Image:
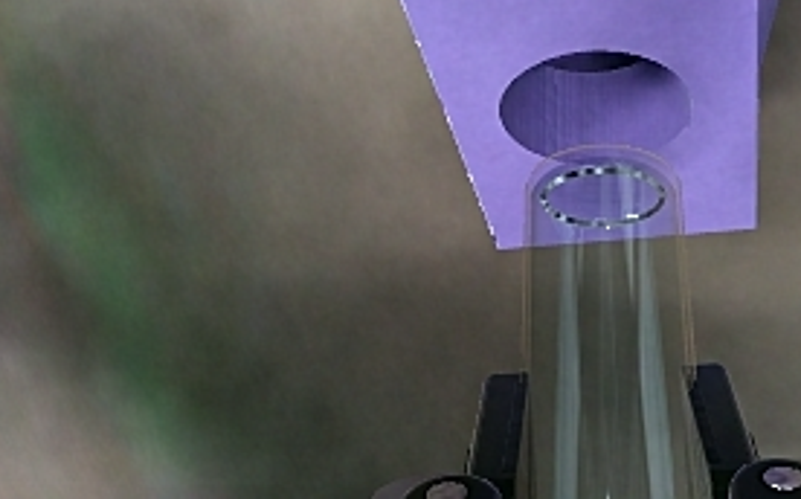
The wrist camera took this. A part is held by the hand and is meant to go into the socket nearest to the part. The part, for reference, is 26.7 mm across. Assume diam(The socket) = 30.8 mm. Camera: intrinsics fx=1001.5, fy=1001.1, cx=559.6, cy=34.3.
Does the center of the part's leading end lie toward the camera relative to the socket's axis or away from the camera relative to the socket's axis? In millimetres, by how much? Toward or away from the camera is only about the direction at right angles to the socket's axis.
17.6 mm away
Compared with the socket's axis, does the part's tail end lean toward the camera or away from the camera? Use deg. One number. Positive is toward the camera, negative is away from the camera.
-5
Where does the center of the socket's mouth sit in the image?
x=595, y=111
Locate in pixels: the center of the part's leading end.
x=602, y=177
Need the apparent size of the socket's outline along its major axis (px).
193
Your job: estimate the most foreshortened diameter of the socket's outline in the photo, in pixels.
113
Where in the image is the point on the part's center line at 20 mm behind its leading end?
x=605, y=288
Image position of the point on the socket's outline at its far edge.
x=597, y=164
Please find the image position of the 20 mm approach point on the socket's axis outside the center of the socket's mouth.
x=600, y=222
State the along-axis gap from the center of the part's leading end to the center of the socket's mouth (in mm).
1.2
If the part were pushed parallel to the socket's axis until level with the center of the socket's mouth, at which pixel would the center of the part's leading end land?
x=602, y=171
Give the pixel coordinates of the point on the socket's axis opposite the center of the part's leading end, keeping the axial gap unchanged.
x=595, y=118
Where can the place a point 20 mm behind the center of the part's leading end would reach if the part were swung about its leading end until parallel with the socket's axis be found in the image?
x=607, y=284
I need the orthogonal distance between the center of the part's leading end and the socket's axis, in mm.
17.7
